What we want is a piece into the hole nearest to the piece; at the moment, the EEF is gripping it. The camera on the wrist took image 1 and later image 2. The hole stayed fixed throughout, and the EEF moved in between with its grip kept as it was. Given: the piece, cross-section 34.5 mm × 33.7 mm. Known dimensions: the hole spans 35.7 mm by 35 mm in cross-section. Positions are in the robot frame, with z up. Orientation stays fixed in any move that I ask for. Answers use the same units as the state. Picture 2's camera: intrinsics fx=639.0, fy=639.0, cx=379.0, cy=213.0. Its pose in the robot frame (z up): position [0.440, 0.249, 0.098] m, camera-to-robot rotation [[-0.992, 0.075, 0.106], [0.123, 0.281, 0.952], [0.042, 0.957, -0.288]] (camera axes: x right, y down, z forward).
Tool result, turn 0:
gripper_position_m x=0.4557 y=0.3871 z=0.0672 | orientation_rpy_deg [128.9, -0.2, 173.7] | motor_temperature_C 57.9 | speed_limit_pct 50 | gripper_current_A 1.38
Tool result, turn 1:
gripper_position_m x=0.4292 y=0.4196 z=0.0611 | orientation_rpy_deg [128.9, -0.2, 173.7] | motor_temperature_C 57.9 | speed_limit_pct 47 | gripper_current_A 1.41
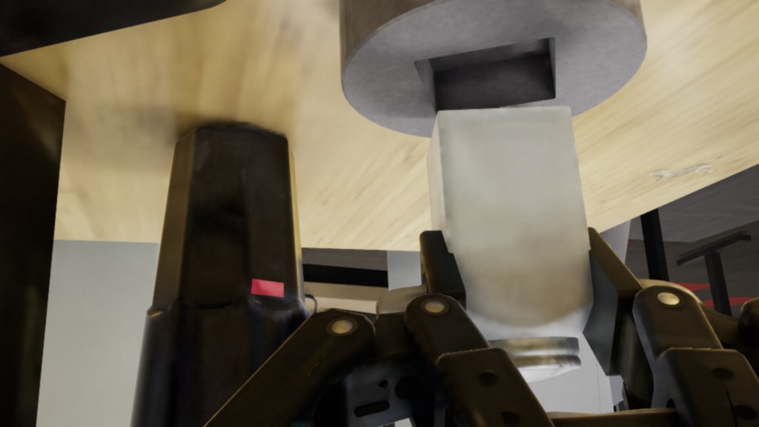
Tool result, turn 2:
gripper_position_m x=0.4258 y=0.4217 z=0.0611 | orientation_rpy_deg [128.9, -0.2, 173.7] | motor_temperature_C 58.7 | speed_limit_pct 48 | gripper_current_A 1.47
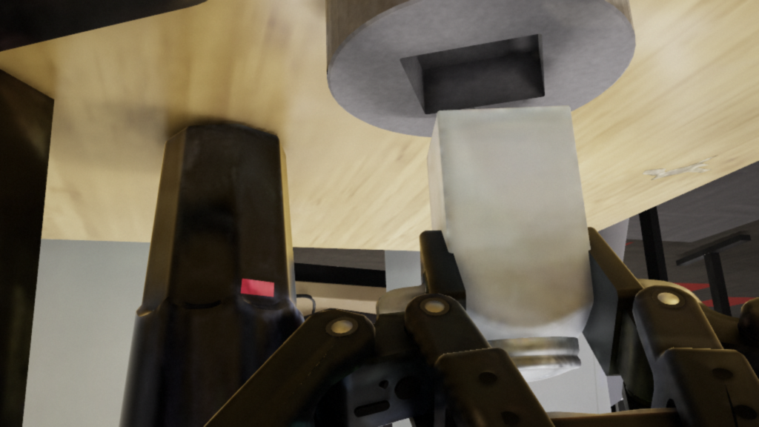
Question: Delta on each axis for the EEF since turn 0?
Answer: x=-0.0299 y=0.0346 z=-0.0061
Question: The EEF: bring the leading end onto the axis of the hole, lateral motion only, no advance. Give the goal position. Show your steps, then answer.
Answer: Now at x=0.4258 y=0.4217 z=0.0611
Move by x=0.0034 y=-0.0088 z=0.0000
x: 0.4258 + 0.0034 = 0.4292
y: 0.4217 - 0.0088 = 0.4129
z: 0.0611 + 0.0000 = 0.0611
So: x=0.4292 y=0.4129 z=0.0611
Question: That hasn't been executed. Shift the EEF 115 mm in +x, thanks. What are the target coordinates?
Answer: x=0.5408 y=0.4217 z=0.0611
